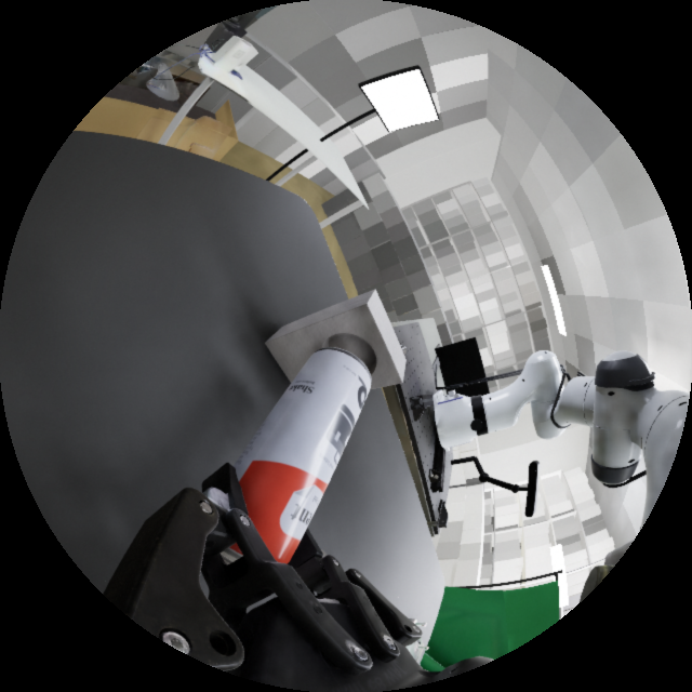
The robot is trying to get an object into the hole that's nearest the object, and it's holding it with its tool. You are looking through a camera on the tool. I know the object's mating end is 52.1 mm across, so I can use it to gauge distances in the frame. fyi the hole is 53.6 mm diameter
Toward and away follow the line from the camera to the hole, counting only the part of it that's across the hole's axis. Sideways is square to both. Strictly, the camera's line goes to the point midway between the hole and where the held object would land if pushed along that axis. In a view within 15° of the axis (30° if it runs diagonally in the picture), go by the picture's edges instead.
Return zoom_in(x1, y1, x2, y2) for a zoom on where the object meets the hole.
zoom_in(80, 200, 510, 630)
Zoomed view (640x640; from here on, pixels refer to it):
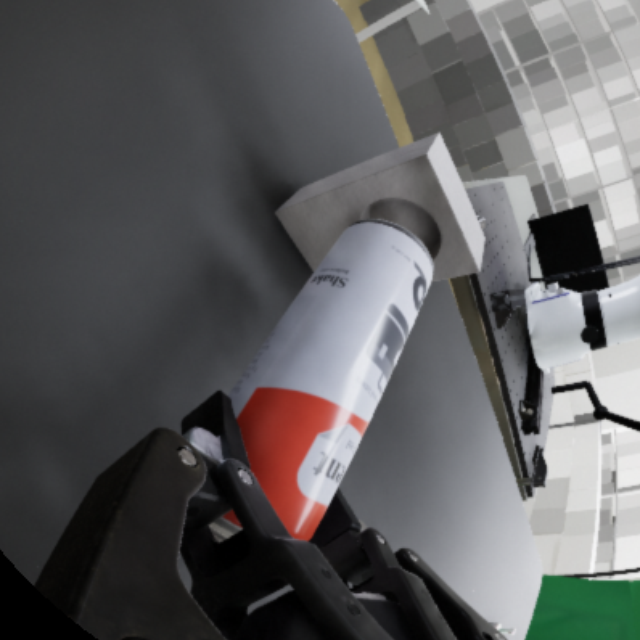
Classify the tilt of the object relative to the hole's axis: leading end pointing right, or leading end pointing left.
Right
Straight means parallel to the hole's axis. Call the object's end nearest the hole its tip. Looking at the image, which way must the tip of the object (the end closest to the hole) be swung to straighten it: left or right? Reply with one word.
left
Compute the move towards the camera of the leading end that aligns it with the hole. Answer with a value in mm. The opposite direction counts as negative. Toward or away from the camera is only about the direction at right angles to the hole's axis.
-12.4
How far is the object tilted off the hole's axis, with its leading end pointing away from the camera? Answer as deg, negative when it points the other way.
-8
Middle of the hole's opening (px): (398, 236)
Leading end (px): (387, 257)
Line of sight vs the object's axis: 50°
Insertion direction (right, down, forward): [0.29, -0.51, 0.81]
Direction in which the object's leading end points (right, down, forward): [0.36, -0.59, 0.72]
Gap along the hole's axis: 36.4 mm
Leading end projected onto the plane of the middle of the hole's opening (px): (405, 221)
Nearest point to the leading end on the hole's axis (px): (380, 272)
